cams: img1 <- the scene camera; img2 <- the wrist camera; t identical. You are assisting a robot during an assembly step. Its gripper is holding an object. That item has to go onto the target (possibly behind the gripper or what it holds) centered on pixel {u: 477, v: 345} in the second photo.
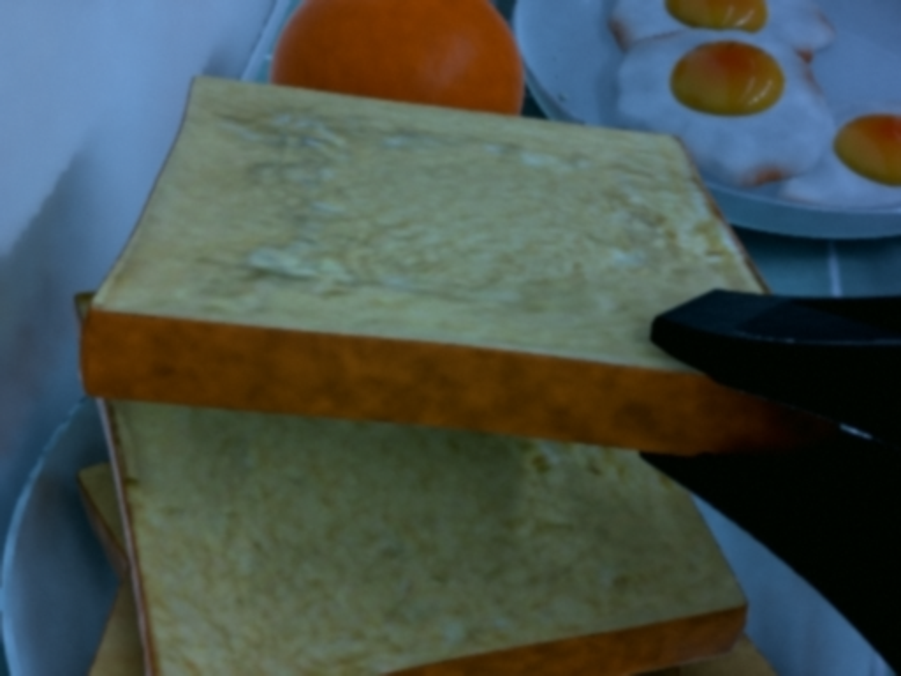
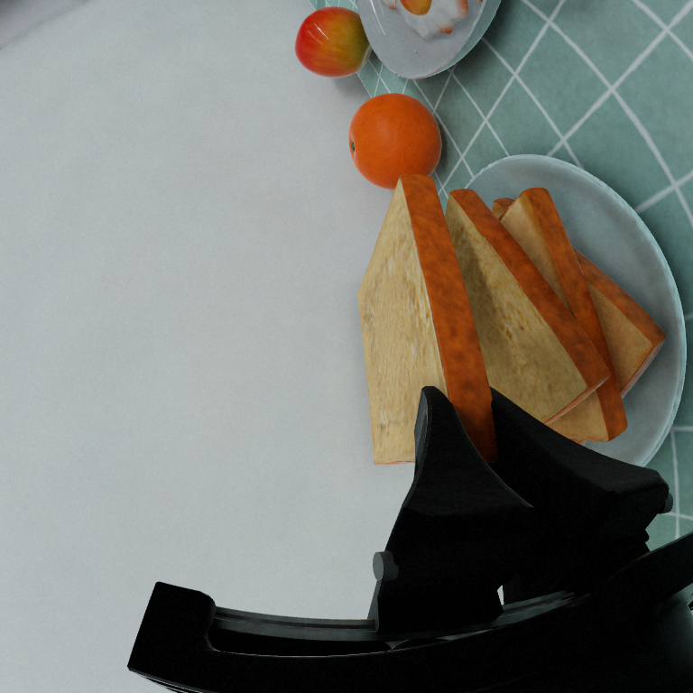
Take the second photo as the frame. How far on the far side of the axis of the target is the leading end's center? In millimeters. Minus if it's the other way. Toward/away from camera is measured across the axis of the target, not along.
-6

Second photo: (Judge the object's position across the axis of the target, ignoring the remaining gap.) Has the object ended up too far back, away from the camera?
No
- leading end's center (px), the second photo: (417, 343)
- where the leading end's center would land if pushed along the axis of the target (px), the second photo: (476, 324)

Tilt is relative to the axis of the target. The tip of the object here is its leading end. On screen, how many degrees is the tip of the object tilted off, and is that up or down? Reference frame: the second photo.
13.9°, down

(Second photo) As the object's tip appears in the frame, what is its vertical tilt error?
Tip tilted down
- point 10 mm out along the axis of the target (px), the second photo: (461, 350)
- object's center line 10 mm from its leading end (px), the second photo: (398, 344)

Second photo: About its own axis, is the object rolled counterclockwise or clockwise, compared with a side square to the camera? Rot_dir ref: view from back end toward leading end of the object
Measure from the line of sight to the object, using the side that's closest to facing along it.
counterclockwise

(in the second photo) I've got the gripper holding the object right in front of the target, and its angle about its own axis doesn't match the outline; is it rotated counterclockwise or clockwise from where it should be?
It's rotated 14.6° clockwise from where it should be.

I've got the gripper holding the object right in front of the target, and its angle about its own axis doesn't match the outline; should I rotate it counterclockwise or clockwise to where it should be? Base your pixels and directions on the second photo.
Rotate it 14.6° counterclockwise.
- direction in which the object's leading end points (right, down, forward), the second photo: [0.99, -0.04, 0.16]
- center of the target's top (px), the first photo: (391, 436)
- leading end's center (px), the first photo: (446, 277)
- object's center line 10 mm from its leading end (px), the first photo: (454, 229)

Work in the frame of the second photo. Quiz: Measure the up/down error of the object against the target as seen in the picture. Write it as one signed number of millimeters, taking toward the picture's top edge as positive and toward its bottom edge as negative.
+10 mm

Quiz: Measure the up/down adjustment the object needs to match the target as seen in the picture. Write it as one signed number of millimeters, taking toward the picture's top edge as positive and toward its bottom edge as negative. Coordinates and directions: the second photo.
-10 mm
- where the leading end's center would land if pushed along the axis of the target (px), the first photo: (432, 407)
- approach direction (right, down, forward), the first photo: [-0.09, 0.74, 0.66]
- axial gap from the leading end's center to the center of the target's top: 35 mm
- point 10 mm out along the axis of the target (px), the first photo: (394, 401)

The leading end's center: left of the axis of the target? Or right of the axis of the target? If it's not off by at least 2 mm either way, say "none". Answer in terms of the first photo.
right

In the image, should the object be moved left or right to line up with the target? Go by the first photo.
Left
